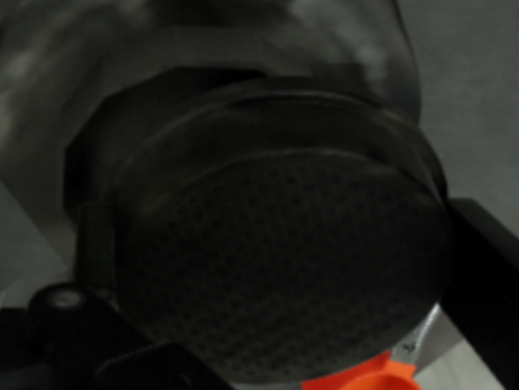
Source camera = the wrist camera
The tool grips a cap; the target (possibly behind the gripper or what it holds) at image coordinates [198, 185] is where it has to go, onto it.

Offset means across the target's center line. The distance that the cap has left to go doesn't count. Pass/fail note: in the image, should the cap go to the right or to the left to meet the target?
To the left

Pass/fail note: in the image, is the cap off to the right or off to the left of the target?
Off to the right

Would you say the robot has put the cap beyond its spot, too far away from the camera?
Yes

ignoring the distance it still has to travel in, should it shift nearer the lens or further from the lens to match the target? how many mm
nearer the lens, 10.1 mm
